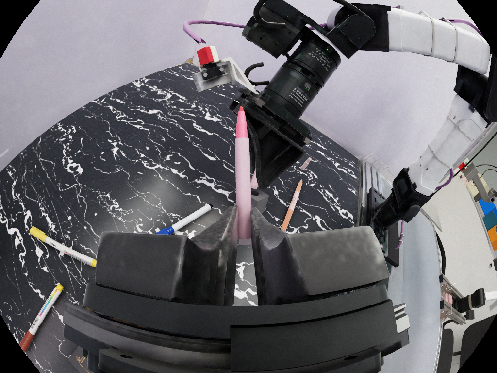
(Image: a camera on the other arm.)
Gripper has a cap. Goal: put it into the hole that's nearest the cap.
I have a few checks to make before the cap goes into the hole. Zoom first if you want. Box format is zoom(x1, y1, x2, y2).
zoom(200, 110, 300, 210)
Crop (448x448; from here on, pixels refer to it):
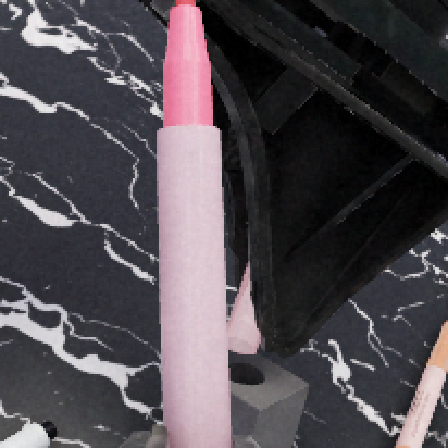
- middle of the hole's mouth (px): [244, 373]
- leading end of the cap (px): [239, 345]
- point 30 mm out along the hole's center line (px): [263, 291]
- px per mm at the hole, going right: 3.1
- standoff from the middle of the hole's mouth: 7.1 mm
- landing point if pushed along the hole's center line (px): [234, 364]

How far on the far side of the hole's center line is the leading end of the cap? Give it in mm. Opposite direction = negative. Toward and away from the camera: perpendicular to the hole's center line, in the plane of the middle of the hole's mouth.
4.8

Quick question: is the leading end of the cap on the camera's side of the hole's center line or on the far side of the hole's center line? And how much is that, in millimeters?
4.8 mm to the far side

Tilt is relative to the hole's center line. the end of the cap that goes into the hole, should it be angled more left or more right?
right
